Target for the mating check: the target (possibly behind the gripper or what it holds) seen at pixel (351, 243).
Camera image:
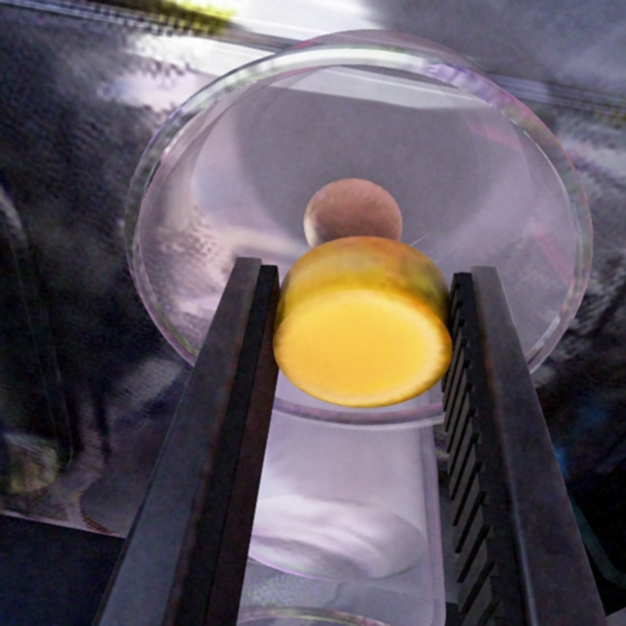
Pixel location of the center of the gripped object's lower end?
(363, 300)

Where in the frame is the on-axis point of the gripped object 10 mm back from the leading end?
(360, 337)

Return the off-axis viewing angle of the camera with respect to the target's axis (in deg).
35.2°

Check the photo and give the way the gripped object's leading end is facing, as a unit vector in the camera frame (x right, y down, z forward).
[0.11, -0.69, 0.72]

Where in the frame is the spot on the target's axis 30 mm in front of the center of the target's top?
(342, 329)

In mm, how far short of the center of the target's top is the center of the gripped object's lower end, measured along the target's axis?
29.2 mm

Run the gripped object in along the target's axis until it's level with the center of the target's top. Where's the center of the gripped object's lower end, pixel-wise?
(369, 217)

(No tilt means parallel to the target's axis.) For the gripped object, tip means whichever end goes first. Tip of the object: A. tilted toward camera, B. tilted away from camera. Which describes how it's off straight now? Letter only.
A

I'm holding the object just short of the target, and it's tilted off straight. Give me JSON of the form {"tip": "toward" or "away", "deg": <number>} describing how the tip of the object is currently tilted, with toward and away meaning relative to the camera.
{"tip": "toward", "deg": 1.8}

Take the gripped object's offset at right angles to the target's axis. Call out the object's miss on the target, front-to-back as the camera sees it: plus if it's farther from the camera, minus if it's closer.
-7.6 mm

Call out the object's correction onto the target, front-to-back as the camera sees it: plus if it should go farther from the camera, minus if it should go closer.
+7.6 mm

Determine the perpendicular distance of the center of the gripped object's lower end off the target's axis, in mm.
8.4 mm
